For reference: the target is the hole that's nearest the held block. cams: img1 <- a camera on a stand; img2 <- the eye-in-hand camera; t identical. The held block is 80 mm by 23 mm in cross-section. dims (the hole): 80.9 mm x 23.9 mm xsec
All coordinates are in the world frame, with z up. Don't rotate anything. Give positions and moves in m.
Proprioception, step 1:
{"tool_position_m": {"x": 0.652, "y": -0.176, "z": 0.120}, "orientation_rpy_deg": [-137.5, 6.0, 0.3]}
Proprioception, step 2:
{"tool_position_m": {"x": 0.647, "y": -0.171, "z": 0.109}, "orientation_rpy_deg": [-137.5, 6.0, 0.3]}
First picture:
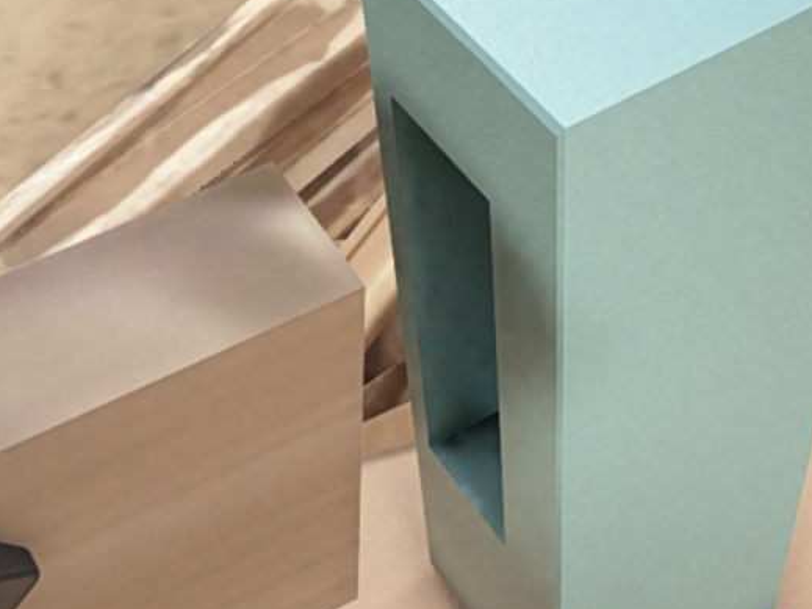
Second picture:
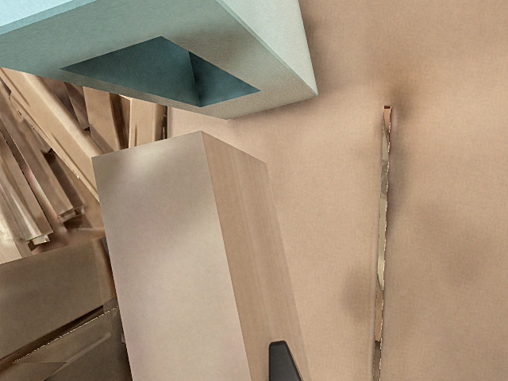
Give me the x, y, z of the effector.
{"x": 0.647, "y": -0.171, "z": 0.109}

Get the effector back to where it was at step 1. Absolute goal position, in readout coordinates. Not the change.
{"x": 0.652, "y": -0.176, "z": 0.120}

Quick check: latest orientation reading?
[-137.5, 6.0, 0.3]
